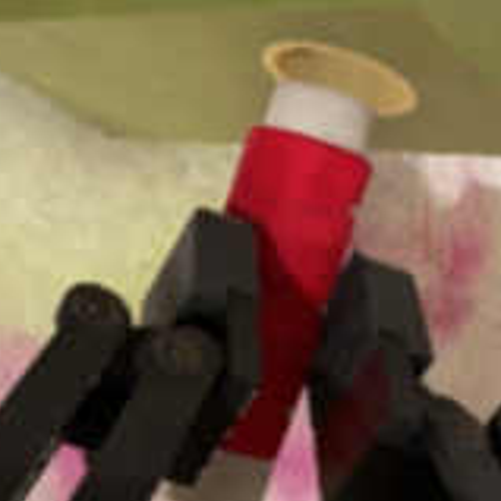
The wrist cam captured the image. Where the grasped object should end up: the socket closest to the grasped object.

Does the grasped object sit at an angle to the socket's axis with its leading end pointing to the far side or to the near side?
near side

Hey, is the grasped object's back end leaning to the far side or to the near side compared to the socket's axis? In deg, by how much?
far side, 11°

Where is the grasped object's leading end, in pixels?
(327, 96)

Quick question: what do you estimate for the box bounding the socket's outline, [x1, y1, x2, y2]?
[275, 48, 403, 109]

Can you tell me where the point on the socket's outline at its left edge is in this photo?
(274, 59)

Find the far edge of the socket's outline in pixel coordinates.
(331, 101)

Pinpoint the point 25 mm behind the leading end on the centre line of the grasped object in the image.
(273, 267)

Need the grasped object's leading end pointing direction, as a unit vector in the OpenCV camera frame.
[0.29, -0.94, 0.16]

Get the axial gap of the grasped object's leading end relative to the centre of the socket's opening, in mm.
2.2 mm

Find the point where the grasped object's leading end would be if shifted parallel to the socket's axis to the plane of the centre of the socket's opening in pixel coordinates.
(332, 82)

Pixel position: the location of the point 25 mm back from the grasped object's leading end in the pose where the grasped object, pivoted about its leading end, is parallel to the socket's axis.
(273, 263)
